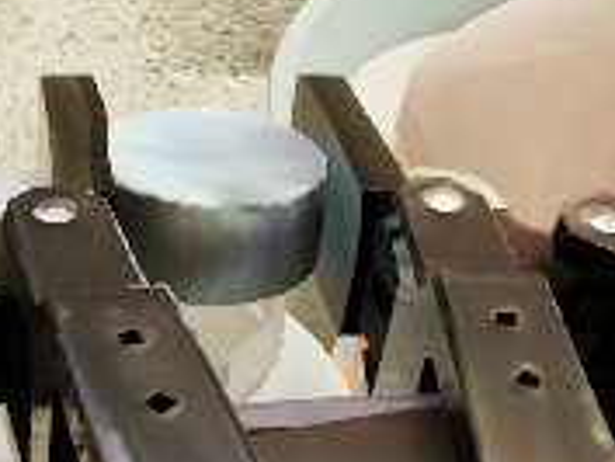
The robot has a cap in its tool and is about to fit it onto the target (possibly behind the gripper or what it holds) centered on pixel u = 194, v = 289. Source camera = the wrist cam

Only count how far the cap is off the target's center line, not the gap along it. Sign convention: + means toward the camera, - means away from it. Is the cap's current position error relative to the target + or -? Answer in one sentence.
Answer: The error is -.

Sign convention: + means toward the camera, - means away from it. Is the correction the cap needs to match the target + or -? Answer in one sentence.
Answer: The correction is +.

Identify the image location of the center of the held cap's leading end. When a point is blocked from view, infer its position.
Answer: [199, 246]

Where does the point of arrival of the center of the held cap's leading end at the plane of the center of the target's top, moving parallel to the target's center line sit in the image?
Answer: [196, 276]

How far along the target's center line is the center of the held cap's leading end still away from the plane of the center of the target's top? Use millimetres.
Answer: 6.8 mm

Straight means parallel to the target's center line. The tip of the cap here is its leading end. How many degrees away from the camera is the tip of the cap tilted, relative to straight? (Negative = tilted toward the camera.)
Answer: -23°

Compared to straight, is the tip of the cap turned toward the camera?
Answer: Yes

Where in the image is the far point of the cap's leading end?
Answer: [204, 195]

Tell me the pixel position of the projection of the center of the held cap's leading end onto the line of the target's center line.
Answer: [198, 259]

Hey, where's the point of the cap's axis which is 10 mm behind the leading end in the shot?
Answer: [206, 180]

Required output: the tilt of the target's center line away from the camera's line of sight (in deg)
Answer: 36
